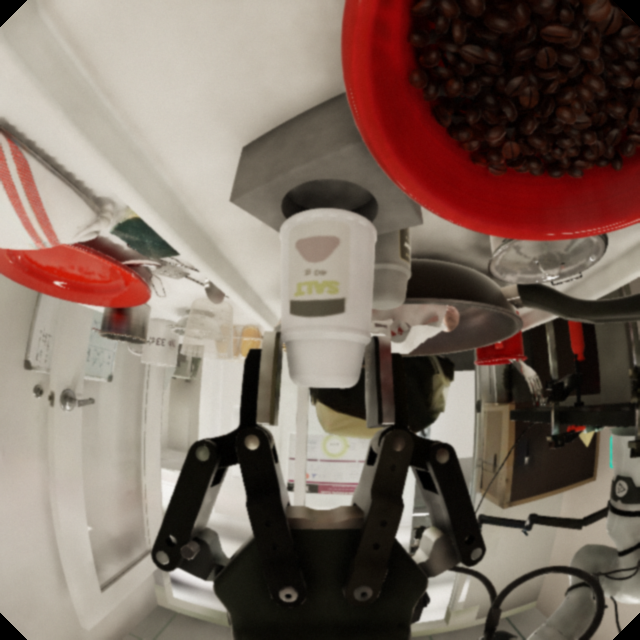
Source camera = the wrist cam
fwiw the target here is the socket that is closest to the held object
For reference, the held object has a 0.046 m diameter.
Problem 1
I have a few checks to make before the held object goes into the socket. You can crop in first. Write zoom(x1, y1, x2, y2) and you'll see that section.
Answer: zoom(130, 50, 460, 380)
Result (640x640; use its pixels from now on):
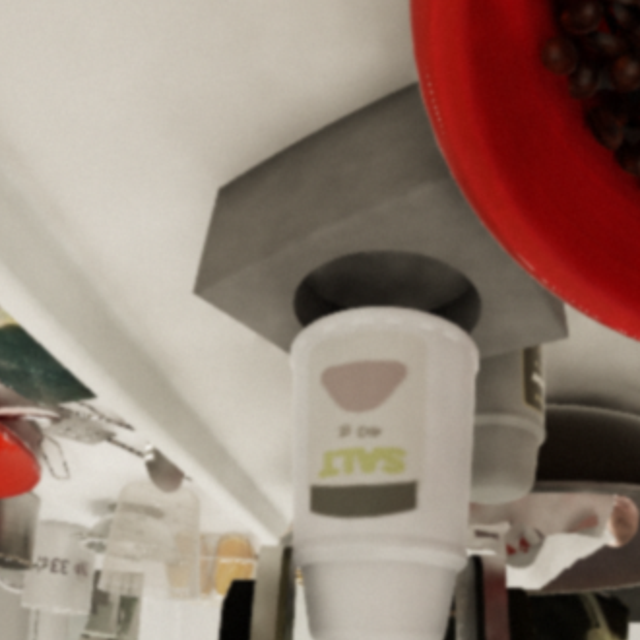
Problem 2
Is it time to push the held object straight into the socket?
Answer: Yes. It's lined up and straight, so push it straight in.
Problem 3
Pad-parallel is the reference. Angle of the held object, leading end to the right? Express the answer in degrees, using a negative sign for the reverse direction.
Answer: 0
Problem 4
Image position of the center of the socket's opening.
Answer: (387, 311)
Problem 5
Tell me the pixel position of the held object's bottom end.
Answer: (384, 358)
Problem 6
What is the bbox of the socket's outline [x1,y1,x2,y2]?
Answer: [293, 250, 481, 358]
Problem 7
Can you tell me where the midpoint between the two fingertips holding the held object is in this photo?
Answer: (379, 557)
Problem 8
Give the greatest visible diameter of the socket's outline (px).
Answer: 188
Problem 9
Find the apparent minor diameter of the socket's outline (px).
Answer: 108
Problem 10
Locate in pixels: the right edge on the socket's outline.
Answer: (480, 315)
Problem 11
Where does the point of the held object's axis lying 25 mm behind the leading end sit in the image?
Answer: (382, 452)
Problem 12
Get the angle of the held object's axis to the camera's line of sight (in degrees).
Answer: 60
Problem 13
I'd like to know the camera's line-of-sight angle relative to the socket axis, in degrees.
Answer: 55
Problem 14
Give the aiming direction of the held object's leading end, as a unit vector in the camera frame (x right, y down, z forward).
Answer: [0.03, -0.97, 0.23]
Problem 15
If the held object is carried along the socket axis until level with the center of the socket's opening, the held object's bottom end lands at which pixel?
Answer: (385, 310)
